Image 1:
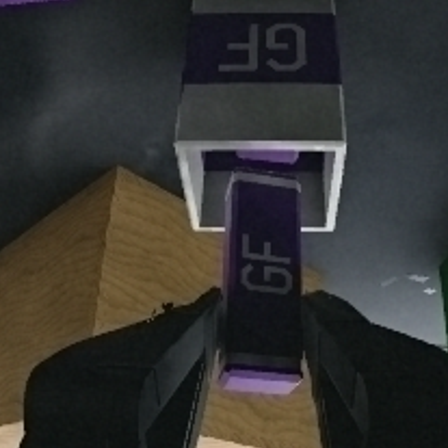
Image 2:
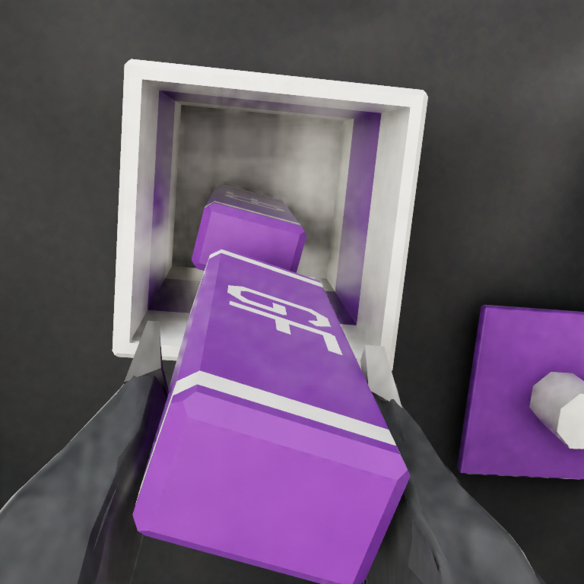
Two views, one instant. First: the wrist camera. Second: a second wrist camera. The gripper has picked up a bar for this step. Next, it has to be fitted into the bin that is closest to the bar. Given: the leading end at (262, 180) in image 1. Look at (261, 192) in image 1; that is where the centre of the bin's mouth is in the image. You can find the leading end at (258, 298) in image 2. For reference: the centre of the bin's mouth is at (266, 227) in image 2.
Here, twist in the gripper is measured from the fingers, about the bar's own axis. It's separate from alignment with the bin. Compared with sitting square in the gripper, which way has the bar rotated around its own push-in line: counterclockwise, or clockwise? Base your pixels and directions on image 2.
It has rotated clockwise, by 14 degrees.
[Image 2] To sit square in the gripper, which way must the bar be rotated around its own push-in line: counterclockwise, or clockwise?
It must be rotated counterclockwise, by 14 degrees.
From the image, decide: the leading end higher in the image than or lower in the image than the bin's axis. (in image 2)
lower
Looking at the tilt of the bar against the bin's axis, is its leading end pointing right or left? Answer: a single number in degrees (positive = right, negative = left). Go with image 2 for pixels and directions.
0
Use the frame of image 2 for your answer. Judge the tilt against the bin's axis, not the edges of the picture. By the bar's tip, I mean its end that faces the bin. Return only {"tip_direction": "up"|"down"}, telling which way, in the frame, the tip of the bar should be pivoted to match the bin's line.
{"tip_direction": "down"}
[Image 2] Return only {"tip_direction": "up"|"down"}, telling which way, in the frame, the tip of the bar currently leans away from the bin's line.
{"tip_direction": "up"}
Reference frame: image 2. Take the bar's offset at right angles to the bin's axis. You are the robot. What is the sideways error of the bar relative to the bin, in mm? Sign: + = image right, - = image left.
-1.7 mm
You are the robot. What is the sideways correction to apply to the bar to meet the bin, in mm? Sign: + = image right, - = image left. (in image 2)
+1.7 mm
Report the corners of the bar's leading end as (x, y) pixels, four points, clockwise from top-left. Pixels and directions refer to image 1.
(234, 162), (300, 173), (289, 197), (225, 188)
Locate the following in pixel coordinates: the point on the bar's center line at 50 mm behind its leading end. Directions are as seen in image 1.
(260, 335)
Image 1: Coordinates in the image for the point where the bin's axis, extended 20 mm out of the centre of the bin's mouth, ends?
(260, 247)
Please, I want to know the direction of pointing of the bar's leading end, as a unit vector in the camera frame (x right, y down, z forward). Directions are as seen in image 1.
[0.02, -0.87, 0.50]
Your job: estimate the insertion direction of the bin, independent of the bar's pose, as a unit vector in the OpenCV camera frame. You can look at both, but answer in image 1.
[0.02, -0.88, 0.47]
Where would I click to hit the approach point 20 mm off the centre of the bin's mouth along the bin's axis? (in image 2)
(272, 244)
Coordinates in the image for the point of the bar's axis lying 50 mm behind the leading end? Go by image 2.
(267, 427)
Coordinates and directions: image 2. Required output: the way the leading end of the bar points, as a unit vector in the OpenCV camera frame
[-0.07, -0.24, 0.97]
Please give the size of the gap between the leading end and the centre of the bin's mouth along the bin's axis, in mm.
3.7 mm
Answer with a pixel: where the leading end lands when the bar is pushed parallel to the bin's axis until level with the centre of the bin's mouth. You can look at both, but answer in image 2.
(257, 293)
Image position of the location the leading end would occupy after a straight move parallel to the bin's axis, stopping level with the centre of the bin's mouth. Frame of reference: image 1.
(262, 170)
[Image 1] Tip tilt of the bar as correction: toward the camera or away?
As correction, the tip should be tilted 2° toward the camera.
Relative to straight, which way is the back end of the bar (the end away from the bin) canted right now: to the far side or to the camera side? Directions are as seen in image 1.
Camera side
